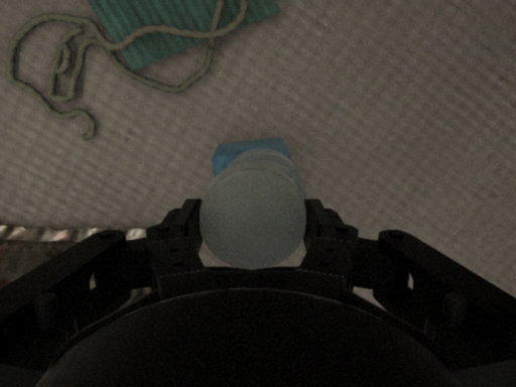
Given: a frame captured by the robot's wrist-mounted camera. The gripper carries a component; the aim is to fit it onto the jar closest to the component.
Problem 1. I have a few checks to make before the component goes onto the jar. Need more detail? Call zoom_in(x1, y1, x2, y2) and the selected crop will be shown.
zoom_in(170, 90, 370, 290)
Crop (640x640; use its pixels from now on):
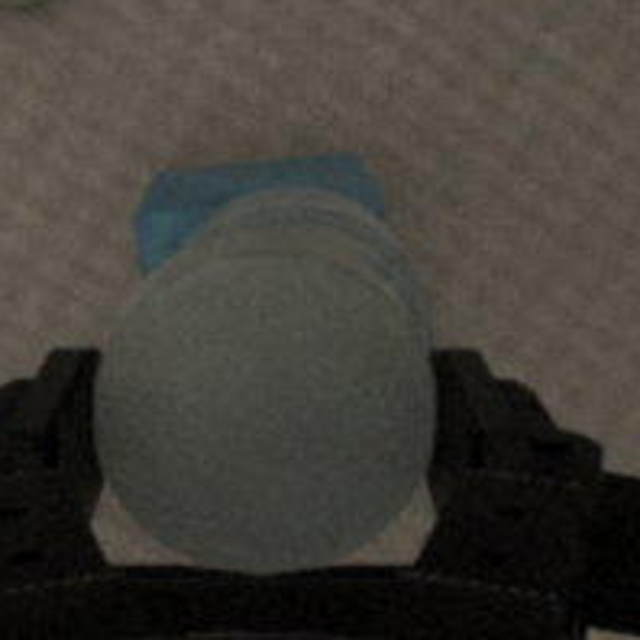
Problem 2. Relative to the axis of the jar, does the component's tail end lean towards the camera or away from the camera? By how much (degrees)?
0°
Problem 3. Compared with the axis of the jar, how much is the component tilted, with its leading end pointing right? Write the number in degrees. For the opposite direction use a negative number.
0
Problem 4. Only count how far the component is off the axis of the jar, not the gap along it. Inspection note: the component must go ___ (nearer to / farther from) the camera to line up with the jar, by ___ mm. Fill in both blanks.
Farther from, 2.5 mm
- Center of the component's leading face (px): (264, 381)
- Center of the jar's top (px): (298, 369)
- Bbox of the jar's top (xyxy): [165, 241, 429, 489]
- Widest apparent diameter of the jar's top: 266 px
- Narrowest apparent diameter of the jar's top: 248 px
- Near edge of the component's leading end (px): (252, 226)
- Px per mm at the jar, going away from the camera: 5.6
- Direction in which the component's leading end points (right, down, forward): [-0.02, -0.28, 0.96]
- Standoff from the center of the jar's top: 12.3 mm
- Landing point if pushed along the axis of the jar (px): (263, 358)
